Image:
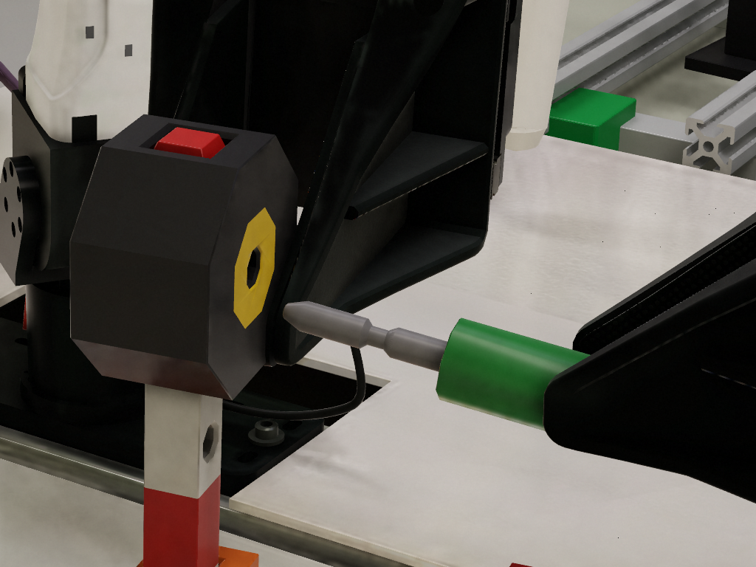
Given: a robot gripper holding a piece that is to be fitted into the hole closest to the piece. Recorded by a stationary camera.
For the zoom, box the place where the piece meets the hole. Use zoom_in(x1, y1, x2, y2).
zoom_in(210, 170, 460, 420)
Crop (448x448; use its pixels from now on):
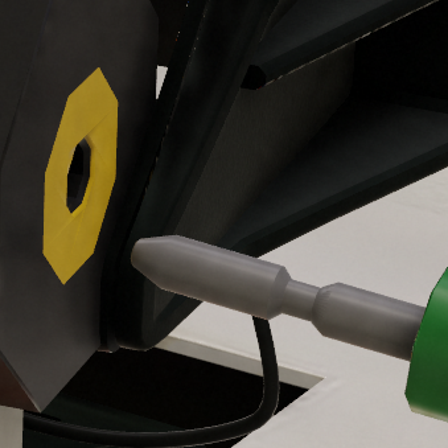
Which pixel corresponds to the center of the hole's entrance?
(80, 175)
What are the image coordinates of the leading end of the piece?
(134, 251)
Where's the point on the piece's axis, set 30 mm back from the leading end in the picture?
(398, 329)
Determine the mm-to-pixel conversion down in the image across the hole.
9.3
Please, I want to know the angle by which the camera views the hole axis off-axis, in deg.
72°
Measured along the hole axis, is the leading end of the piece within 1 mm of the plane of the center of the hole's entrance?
No
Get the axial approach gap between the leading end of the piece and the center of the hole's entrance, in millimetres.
7.7 mm
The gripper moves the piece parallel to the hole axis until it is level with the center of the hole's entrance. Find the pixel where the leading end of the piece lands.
(67, 239)
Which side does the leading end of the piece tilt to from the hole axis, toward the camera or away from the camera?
Toward
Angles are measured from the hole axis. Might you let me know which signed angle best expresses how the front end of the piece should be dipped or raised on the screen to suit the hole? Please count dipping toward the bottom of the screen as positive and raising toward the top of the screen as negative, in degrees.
+6°
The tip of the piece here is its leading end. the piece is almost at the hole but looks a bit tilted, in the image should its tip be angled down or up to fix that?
its tip should be angled down.
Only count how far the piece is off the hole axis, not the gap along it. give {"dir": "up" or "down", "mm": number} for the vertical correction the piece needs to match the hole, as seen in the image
{"dir": "up", "mm": 7.0}
